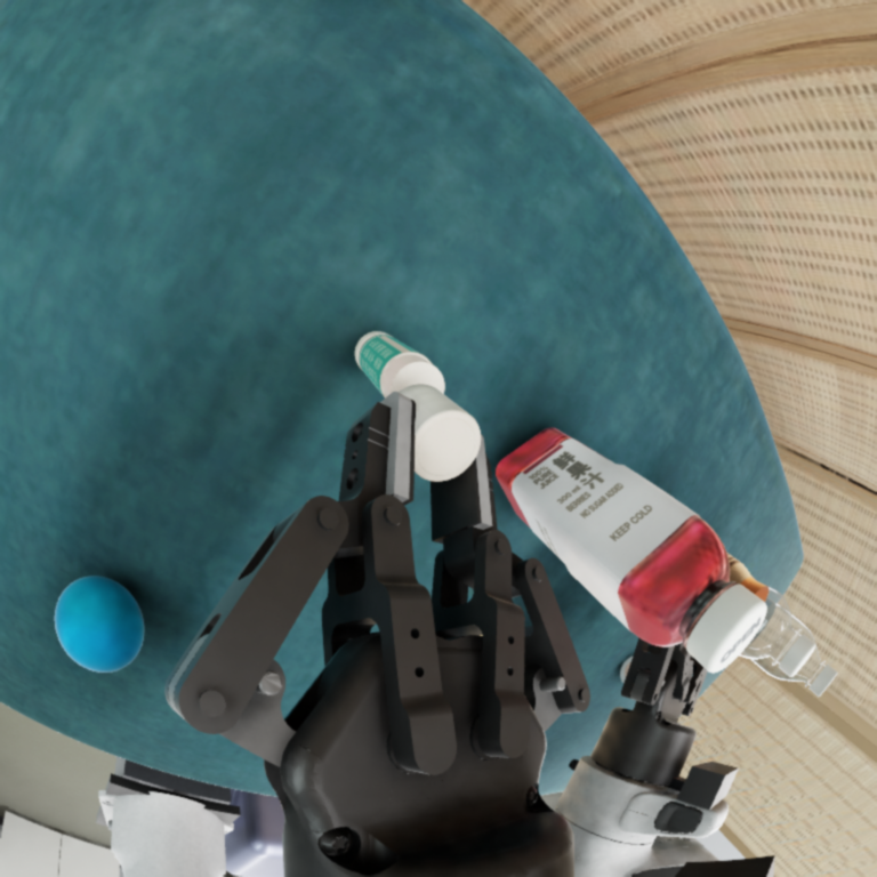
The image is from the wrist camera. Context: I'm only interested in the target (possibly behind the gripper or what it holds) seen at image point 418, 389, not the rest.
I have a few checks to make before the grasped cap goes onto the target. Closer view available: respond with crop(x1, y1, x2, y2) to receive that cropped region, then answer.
crop(310, 320, 460, 470)
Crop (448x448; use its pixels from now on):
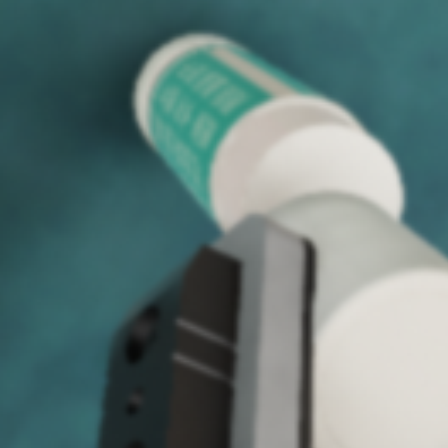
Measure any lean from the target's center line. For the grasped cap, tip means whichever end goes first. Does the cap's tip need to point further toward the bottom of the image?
Yes
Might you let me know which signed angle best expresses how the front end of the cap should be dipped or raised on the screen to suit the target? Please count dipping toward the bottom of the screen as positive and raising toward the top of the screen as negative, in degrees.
+5°
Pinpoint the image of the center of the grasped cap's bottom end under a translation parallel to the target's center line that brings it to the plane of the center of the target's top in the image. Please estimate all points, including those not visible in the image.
(290, 259)
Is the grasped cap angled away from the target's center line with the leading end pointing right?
no
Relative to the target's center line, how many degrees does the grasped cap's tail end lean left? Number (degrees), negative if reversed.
-5
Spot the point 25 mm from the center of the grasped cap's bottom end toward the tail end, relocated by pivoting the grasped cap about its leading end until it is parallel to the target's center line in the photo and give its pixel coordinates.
(385, 360)
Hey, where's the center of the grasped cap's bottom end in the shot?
(317, 288)
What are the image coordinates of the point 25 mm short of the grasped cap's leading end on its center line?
(405, 376)
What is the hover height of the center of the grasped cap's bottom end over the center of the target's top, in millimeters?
12.4 mm
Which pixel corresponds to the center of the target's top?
(324, 206)
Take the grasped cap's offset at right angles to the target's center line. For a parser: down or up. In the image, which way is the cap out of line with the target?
down
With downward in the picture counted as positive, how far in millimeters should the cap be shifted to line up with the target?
-6.7 mm
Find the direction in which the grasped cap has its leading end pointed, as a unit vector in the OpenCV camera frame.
[-0.42, -0.42, 0.81]
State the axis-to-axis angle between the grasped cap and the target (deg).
7°
